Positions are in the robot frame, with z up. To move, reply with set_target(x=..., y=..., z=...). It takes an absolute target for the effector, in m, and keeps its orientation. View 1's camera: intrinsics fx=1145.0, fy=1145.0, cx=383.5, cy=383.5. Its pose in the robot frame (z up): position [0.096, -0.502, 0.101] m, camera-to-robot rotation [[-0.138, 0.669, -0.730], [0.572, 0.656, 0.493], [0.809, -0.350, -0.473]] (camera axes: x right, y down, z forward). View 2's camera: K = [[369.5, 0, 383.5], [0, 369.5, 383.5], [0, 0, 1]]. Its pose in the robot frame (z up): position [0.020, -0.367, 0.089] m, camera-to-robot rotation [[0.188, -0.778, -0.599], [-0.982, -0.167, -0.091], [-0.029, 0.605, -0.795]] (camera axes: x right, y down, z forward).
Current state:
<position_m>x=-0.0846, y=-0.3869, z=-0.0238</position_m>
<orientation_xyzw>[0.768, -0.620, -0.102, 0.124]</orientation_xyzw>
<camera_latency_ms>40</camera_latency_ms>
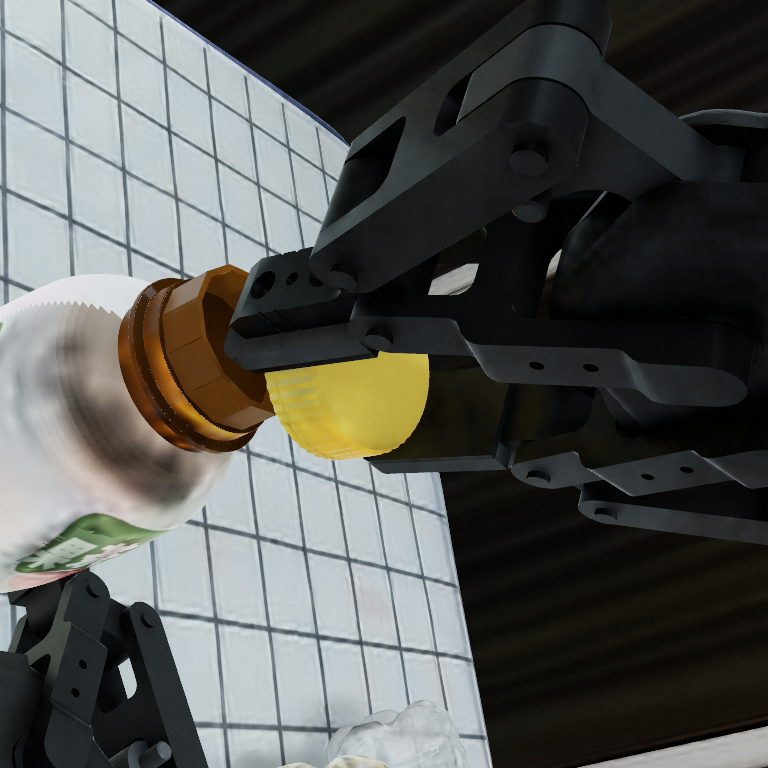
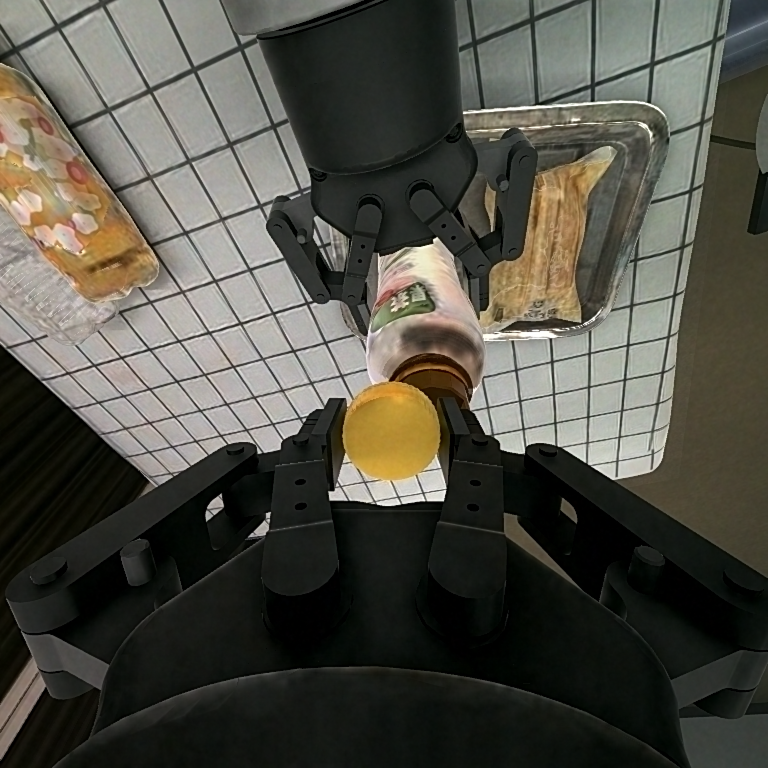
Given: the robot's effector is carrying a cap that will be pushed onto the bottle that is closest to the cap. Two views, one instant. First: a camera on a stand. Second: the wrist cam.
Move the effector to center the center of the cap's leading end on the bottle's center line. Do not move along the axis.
set_target(x=-0.0812, y=-0.4039, z=-0.0238)
